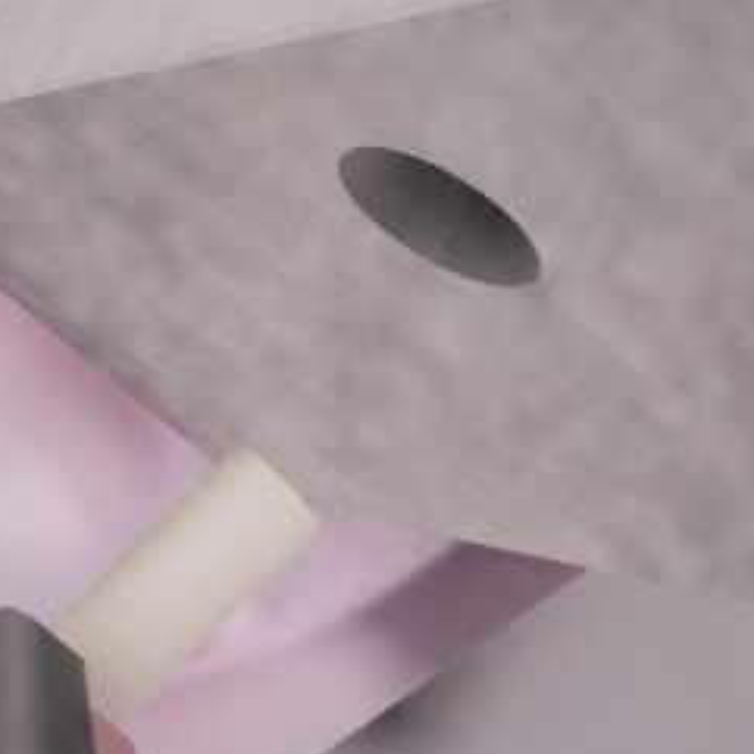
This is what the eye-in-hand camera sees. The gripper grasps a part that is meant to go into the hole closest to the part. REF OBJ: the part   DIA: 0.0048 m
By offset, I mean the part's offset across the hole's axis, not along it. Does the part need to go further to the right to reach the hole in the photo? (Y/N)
N
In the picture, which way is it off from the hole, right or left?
right
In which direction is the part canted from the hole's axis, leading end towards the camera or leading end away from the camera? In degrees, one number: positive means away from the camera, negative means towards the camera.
-5
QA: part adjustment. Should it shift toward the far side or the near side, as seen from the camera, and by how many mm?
Far side, 5.4 mm
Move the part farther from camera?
Yes
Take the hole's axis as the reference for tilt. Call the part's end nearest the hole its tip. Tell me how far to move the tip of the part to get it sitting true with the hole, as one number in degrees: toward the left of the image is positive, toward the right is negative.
13°
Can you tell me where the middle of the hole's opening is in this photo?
(437, 218)
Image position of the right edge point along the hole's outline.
(536, 279)
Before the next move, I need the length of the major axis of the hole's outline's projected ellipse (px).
230 px
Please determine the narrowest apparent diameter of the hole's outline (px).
86 px
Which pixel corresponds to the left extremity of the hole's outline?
(339, 158)
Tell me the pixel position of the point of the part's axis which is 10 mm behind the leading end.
(102, 657)
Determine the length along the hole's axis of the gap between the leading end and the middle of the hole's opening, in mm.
15.2 mm
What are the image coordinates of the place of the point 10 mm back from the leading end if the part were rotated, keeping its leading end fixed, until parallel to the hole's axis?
(145, 692)
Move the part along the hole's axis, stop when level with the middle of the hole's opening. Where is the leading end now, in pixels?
(477, 184)
